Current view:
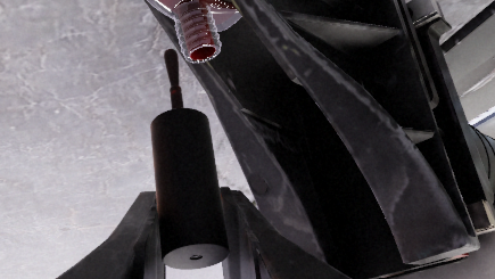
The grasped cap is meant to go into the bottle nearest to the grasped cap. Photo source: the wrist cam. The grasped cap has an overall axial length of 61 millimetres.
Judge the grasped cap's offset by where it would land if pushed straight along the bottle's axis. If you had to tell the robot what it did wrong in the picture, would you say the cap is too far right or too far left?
I'd say it's too far left.
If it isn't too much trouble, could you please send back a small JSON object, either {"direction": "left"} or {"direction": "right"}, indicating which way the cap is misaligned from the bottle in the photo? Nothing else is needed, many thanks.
{"direction": "left"}
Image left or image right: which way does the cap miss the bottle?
Image left
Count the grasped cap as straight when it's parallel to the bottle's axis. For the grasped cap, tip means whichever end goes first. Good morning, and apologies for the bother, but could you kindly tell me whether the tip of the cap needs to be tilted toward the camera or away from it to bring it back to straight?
Toward
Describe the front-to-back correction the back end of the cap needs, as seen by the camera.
Leaning away from the camera
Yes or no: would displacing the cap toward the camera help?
No
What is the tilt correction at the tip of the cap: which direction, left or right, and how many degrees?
Left, 4°
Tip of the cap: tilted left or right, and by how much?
Right by 4°
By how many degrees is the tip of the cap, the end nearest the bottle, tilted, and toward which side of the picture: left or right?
4° to the right
